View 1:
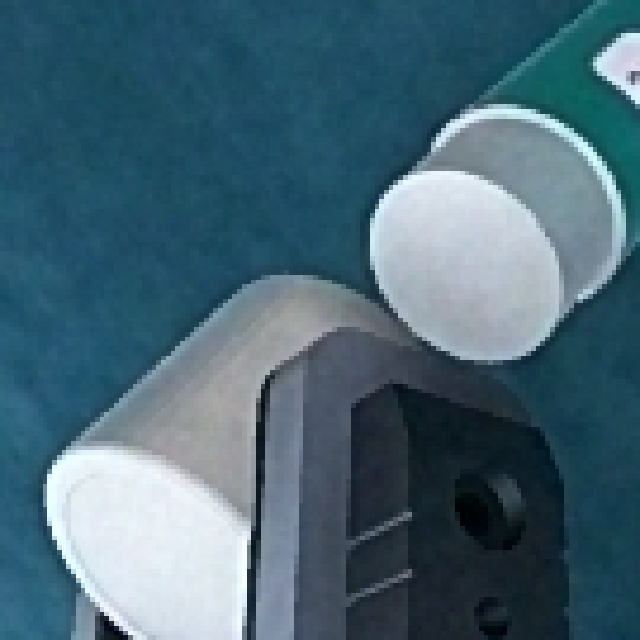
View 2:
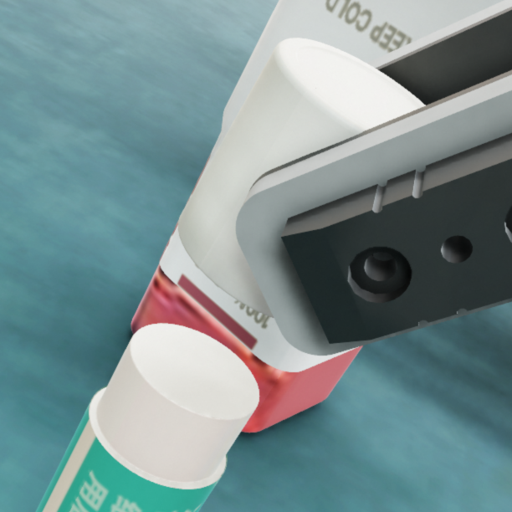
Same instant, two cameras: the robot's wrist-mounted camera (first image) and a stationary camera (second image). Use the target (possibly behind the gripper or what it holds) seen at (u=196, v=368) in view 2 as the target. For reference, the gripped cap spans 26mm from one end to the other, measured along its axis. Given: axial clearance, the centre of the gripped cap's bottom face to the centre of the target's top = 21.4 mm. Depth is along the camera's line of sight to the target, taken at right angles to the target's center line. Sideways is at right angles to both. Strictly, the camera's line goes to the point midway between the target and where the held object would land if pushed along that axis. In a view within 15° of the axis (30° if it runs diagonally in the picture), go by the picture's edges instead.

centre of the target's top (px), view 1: [461, 270]
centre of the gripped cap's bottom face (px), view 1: [333, 392]
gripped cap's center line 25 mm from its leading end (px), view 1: [172, 569]
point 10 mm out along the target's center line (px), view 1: [413, 317]
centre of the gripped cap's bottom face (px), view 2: [258, 263]
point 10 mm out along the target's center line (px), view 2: [225, 317]
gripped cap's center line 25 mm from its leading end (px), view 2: [364, 101]
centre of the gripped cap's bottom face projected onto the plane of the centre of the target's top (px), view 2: [193, 378]
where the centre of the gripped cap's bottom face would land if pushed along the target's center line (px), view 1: [444, 283]
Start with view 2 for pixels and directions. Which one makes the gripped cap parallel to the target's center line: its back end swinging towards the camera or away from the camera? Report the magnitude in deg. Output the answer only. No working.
away, 1°
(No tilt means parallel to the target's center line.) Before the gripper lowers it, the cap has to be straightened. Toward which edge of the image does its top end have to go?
Left
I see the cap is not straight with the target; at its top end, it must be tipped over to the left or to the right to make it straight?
It must be tipped to the left.
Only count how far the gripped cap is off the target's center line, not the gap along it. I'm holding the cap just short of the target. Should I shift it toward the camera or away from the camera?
I should shift it away from the camera.
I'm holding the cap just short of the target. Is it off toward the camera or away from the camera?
It's off toward the camera.
